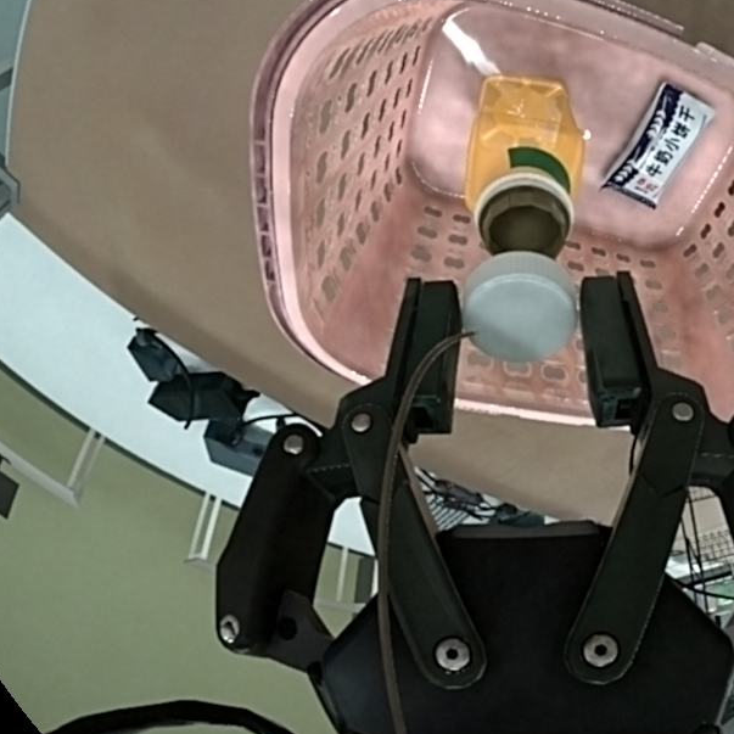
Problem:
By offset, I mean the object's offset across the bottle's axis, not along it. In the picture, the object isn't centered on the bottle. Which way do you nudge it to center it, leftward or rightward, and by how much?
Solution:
Rightward, 2.6 mm
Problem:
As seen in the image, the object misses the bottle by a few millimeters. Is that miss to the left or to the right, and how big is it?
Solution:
To the left, 2.6 mm
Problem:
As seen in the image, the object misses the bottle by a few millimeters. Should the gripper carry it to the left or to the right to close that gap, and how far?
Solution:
To the right, 2.6 mm
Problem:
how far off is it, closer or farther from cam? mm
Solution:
farther, 2.9 mm
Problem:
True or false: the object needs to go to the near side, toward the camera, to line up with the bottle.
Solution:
True
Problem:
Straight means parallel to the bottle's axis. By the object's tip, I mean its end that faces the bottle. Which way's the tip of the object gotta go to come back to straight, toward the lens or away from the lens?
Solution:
Toward
